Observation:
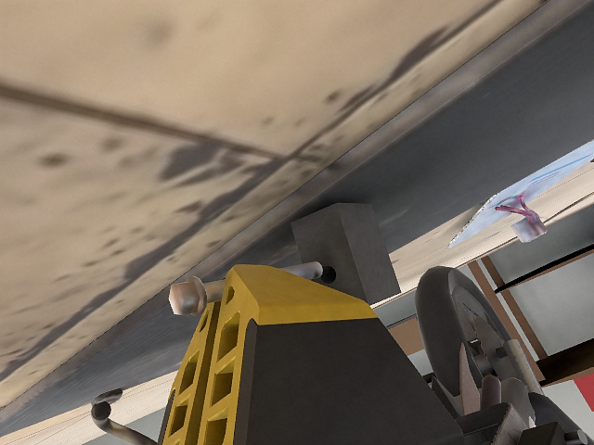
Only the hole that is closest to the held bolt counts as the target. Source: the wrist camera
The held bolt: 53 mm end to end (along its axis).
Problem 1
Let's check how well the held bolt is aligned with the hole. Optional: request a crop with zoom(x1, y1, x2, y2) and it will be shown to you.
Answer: zoom(270, 220, 370, 320)
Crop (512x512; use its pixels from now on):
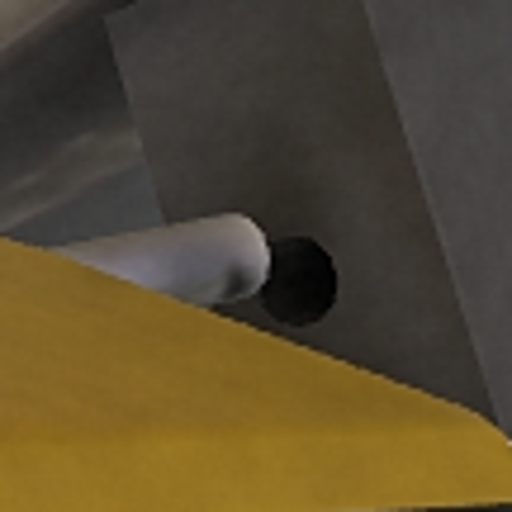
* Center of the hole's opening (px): (295, 281)
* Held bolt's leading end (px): (236, 255)
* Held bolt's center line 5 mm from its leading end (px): (183, 266)
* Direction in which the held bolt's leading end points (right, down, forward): [0.74, -0.08, 0.67]
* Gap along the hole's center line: 6.0 mm
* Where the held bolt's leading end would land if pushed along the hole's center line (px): (281, 246)
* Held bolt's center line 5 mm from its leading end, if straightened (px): (197, 263)

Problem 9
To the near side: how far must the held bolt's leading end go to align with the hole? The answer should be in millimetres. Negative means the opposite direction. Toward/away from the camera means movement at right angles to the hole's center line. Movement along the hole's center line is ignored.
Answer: 0.5

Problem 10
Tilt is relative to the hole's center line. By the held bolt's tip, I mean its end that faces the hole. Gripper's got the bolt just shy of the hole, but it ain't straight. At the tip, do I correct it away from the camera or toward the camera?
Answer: Away

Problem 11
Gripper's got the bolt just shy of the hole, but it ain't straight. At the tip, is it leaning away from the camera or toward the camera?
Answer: Toward
